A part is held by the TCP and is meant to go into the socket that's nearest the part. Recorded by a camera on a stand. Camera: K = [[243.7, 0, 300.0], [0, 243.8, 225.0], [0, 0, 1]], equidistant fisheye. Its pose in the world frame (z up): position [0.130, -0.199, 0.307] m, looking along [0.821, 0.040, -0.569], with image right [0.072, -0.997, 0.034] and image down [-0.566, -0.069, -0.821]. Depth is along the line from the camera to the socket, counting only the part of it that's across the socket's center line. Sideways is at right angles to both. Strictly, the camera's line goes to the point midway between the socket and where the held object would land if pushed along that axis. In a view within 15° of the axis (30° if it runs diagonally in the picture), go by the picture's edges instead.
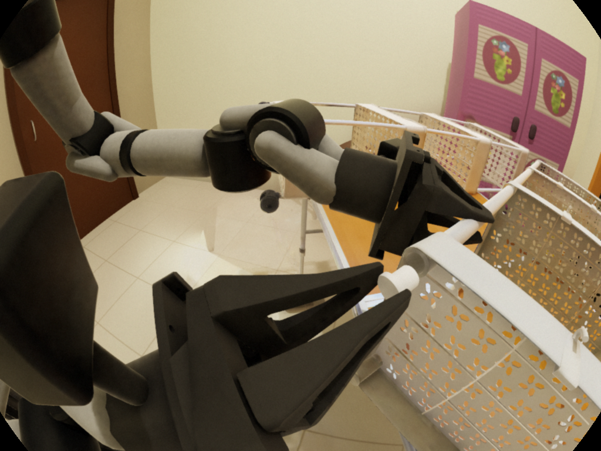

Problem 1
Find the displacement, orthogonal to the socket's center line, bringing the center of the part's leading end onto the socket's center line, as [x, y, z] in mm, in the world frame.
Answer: [5.8, 4.2, -5.7]
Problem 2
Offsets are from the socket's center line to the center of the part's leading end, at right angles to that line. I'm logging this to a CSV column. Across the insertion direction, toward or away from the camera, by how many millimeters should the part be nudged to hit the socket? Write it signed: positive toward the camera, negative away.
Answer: -8.1
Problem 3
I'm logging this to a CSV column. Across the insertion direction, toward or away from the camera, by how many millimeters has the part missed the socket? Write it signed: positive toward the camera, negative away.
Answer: 8.1
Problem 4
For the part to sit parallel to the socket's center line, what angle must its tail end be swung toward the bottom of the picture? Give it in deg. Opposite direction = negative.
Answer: -2
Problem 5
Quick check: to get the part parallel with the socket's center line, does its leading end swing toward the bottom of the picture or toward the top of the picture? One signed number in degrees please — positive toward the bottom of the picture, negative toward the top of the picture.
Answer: 2
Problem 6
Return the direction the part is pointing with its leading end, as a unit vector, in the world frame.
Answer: [0.51, -0.83, 0.24]
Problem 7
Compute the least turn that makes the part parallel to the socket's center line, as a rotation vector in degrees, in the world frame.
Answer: [11, 8, 4]
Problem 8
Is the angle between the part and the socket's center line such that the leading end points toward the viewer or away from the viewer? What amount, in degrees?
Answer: 14° toward
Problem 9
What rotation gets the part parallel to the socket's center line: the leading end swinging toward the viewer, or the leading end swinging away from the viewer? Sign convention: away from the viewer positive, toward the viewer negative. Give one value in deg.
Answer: 14
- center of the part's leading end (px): (411, 275)
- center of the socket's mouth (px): (415, 263)
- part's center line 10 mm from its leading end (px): (397, 285)
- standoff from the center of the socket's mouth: 16.4 mm
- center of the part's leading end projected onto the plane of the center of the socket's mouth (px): (427, 263)
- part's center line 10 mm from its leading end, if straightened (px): (399, 283)
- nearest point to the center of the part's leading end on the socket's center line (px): (398, 274)
